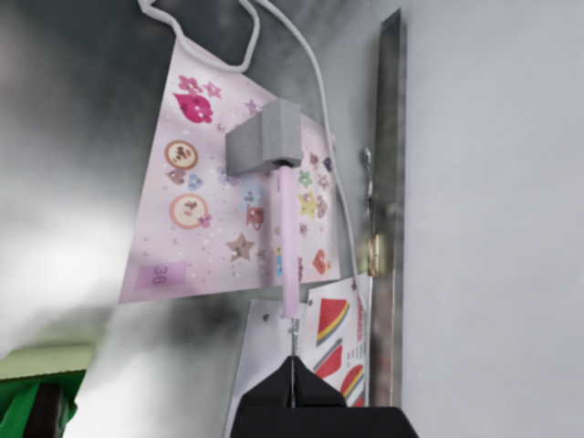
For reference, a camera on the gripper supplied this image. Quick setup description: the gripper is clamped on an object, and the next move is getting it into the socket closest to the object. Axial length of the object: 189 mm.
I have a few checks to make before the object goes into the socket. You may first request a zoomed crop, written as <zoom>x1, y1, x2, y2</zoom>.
<zoom>240, 130, 340, 230</zoom>
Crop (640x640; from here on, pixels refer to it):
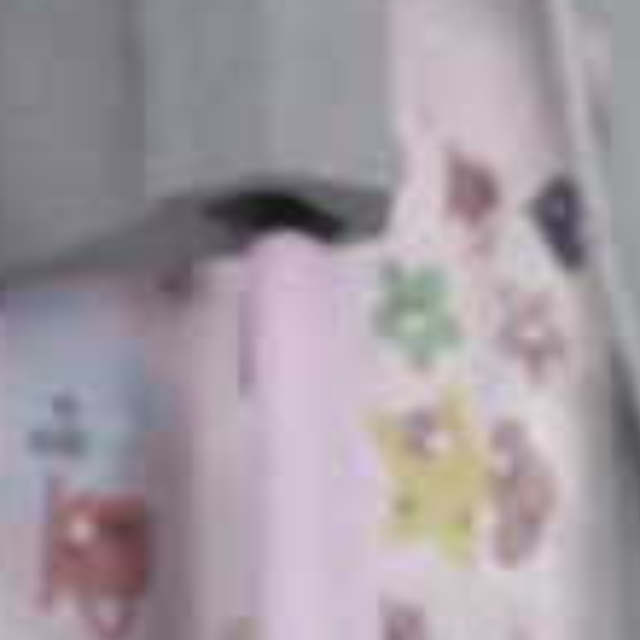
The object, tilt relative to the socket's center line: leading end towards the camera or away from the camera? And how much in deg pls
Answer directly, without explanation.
0 degrees
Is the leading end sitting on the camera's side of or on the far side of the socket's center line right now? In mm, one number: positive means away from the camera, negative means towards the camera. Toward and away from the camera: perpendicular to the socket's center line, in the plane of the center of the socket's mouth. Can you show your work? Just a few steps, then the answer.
Leading end at (299, 241), socket at (275, 219)
Gap along the axis ≈ 1.7 mm
Pushed straight in, it lands at (298, 227)
Its miss has a component of 8.1 px away from the camera
Scale that way ≈ 2.85 px/mm
Offset = 8.1 / 2.85 = 2.8 mm
Answer: 2.8
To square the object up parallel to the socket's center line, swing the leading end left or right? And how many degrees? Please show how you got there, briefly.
Leading end at (299, 241)
30 mm back along its center line: (305, 497)
If it were straight, that would be at (308, 497)
The difference has a component of 3.4 px left
At about 8.62 px/mm, that's 3.4 / 8.62 = 0.4 mm
Its rear end leans asin(0.4 / 30) = 1° that way, so its leading end points right
Answer: 1 degree left
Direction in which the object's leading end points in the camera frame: [-0.03, -1.00, 0.03]
